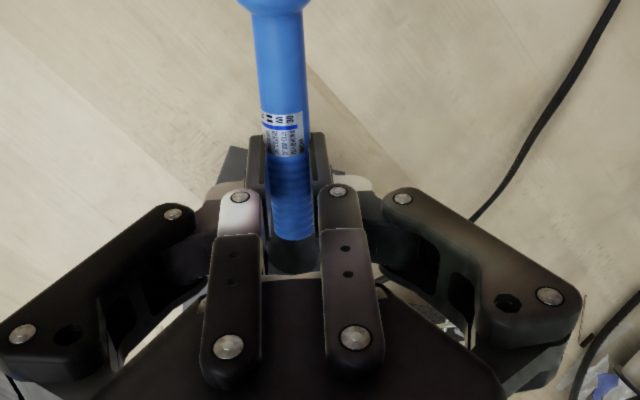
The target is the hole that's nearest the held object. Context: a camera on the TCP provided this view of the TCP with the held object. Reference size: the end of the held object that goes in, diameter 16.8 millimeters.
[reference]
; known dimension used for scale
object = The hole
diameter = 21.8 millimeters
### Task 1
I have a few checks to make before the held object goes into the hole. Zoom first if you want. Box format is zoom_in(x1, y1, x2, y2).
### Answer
zoom_in(180, 120, 420, 360)
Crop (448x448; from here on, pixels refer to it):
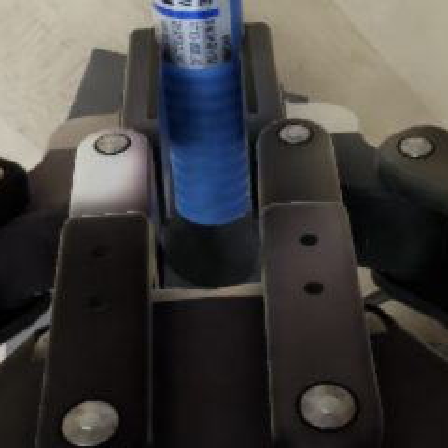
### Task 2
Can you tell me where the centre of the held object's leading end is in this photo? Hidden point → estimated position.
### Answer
[214, 201]
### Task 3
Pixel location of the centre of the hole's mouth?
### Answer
[211, 247]
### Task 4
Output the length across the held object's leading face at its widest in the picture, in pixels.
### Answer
77 px
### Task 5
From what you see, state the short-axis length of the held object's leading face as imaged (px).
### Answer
46 px
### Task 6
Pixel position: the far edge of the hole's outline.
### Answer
[221, 210]
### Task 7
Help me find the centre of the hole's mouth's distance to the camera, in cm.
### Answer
20.5 cm
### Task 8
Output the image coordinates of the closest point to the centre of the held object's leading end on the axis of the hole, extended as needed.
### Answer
[215, 230]
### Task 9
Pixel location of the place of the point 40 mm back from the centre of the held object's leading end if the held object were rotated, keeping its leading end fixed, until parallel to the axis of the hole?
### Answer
[252, 61]
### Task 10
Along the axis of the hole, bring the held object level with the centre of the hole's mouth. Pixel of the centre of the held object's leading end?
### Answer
[210, 218]
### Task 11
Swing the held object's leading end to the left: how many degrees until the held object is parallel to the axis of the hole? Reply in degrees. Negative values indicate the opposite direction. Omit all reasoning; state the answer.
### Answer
16
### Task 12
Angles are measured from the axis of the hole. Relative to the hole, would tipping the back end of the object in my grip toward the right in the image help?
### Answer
Yes
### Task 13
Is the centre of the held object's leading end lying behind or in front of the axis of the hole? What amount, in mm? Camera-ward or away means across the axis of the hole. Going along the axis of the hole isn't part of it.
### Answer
behind, 7.7 mm
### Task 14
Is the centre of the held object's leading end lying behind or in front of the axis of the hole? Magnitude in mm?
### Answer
behind, 7.7 mm
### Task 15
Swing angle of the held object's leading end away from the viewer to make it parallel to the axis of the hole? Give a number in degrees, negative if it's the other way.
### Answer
9
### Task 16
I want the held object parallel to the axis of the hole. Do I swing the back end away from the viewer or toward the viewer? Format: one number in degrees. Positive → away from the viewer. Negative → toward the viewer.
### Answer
-9
